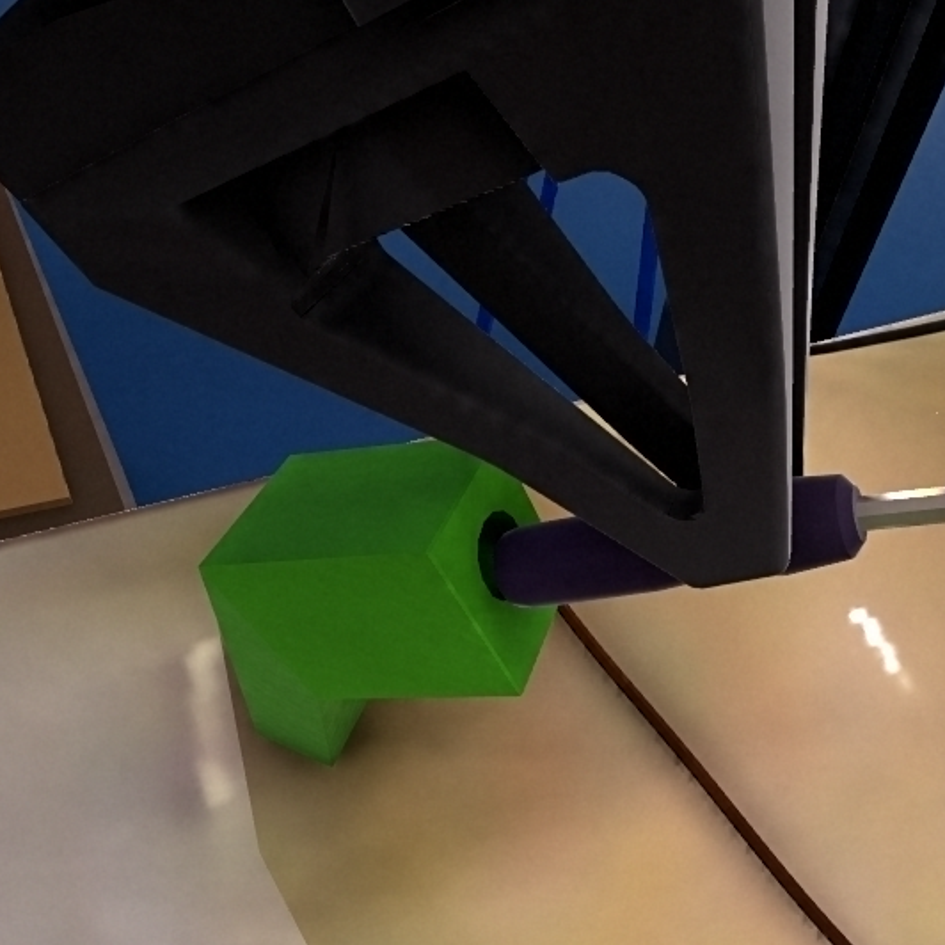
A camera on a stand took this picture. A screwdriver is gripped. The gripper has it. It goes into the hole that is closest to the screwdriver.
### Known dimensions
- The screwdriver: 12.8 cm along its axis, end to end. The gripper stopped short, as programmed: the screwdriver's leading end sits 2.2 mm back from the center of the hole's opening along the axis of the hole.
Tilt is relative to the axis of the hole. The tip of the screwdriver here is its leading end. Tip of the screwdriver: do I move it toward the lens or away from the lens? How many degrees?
Toward the lens, 3°
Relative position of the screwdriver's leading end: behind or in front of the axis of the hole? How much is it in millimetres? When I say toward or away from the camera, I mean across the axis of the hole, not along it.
2 mm in front
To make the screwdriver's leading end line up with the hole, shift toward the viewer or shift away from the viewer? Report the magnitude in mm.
2 mm away
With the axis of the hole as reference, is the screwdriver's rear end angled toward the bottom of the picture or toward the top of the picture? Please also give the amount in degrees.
4 degrees up
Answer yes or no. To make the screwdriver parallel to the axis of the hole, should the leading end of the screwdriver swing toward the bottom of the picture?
no
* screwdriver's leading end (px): (509, 569)
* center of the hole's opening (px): (503, 555)
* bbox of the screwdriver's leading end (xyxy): [486, 532, 530, 607]
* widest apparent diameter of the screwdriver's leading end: 75 px
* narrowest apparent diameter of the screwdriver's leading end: 43 px
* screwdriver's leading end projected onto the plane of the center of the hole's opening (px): (496, 570)
